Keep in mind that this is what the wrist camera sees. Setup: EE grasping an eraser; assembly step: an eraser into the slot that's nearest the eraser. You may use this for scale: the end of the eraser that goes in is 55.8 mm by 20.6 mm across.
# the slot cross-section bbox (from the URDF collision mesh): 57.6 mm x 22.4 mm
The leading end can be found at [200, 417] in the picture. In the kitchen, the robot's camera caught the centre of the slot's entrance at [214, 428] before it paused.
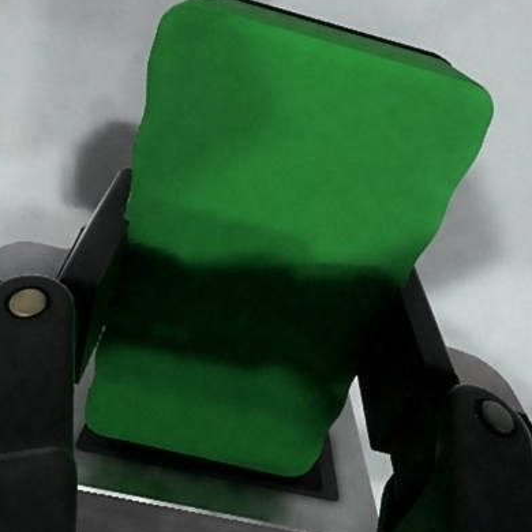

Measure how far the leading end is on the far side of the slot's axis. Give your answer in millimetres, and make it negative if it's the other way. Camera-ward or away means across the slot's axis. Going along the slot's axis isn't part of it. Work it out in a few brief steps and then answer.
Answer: Leading end at [200, 417], slot at [214, 428]
Gap along the axis ≈ 5.2 mm
Pushed straight in, it lands at [195, 432]
Its miss has a component of 10.6 px to the near side
Scale that way ≈ 3.46 px/mm
Offset = 10.6 / 3.46 = 3.1 mm
Final answer: -3.1
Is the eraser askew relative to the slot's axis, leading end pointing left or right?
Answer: Left
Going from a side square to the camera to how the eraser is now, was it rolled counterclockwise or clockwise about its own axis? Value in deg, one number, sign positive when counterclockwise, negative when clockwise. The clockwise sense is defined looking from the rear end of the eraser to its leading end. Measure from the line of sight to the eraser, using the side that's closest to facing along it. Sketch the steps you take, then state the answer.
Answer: Across its leading end, its midline runs from [104, 395] to [293, 439]
Square to the camera, that would run from [112, 380] to [292, 457]
So it's rolled about 11° counterclockwise
Final answer: +11
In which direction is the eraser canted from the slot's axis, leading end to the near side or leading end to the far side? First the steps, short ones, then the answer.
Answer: Leading end at [200, 417]
50 mm back along its center line: [252, 267]
If it were straight, that would be at [248, 251]
The difference has a component of 13.3 px to the near side
At about 2.44 px/mm, that's 13.3 / 2.44 = 5.5 mm
Its rear end leans asin(5.5 / 50) = 6° that way, so its leading end points to the far side
Final answer: Far side
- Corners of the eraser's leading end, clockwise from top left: [117, 361], [291, 402], [295, 482], [90, 436]
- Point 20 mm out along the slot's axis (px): [232, 368]
